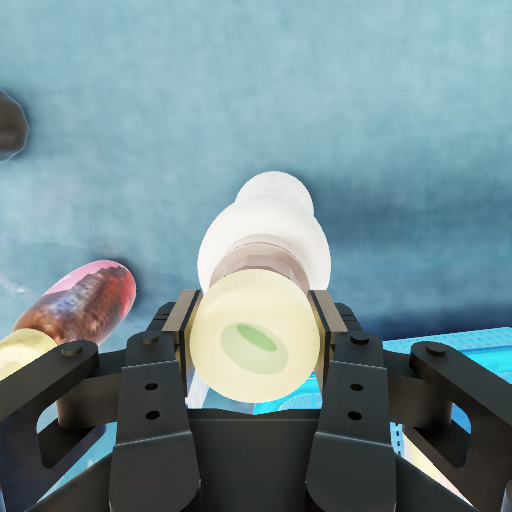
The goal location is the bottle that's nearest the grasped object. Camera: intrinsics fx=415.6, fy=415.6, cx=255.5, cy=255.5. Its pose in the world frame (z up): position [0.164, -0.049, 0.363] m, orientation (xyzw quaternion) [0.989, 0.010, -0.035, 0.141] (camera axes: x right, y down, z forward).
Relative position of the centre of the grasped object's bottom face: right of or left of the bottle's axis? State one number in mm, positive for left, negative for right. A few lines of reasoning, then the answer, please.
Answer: Leading end at (254, 322), bottle at (256, 308)
Gap along the axis ≈ 12.6 mm
Pushed straight on, it lands at (257, 308)
Its miss has a component of 0.5 px right
Scale that way ≈ 2.67 px/mm
Offset = 0.5 / 2.67 = 0.2 mm
Answer: -0.2

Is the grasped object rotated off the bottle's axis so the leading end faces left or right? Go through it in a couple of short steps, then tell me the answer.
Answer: Leading end at (254, 322)
10 mm back along its center line: (254, 336)
If it were straight, that would be at (252, 336)
The difference has a component of 2.3 px right
At about 3.1 px/mm, that's 2.3 / 3.1 = 0.7 mm
Its back end leans asin(0.7 / 10) = 4° that way, so its leading end points left
Answer: left

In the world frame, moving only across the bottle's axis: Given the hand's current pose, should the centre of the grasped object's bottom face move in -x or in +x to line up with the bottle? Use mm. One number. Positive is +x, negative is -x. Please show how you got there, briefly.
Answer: Move right ≈ -0.2 mm, along [0.99, -0.15, 0.00]
Move away from the camera ≈ 0.1 mm, along [-0.15, -0.99, 0.00]
x: -0.2 × 0.99 + 0.1 × -0.15 = -0.2 mm
Answer: -0.2

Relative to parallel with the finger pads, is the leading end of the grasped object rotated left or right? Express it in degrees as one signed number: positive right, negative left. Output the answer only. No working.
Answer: 0

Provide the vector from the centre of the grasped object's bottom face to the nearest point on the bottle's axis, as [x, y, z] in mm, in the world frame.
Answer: [-0.2, -0.1, 0.0]

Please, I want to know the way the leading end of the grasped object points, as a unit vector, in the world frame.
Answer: [-0.07, 0.01, -1.00]

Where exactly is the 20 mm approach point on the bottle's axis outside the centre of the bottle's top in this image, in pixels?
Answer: (252, 332)

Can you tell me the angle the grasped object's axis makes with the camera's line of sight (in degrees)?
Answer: 26
